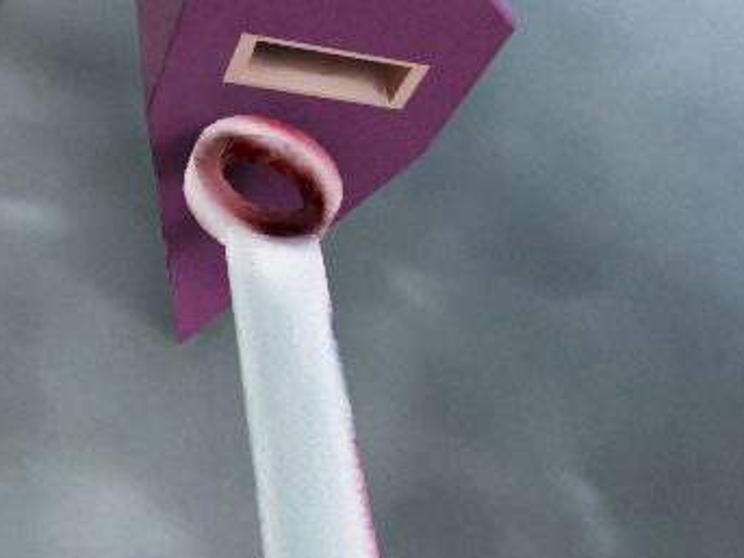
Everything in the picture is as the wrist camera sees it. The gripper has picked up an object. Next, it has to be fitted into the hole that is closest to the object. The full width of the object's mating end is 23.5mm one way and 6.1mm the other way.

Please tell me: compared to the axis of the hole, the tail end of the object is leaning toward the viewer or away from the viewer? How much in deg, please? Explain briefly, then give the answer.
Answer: If it were straight, the object would be seen about 49° from end-on
It's seen about 45° from end-on
Its tail end leans 49 - 45 = 4° toward the viewer, so its leading end points away from the viewer
Final answer: toward, 4°
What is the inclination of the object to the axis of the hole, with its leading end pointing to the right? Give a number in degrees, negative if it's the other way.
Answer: -1
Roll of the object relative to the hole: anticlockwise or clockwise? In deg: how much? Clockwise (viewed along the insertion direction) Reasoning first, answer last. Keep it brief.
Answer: Across its leading end, its midline runs from [221, 125] to [286, 134]
Matched to the hole, that would run from [221, 125] to [286, 135]
So it's rolled about 1° anticlockwise
Final answer: anticlockwise, 1°
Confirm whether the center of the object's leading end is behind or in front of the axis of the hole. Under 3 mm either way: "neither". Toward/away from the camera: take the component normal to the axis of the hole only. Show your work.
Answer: Leading end at [254, 130], hole at [326, 73]
Gap along the axis ≈ 2.6 mm
Pushed straight in, it lands at [252, 117]
Its miss has a component of 27.6 px away from the viewer
Scale that way ≈ 4.5 px/mm
Offset = 27.6 / 4.5 = 6.1 mm
Final answer: behind
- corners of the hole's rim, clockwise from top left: [257, 40], [412, 67], [389, 103], [240, 80]
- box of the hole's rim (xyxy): [240, 40, 412, 103]
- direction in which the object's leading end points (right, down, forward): [-0.11, -0.85, 0.51]
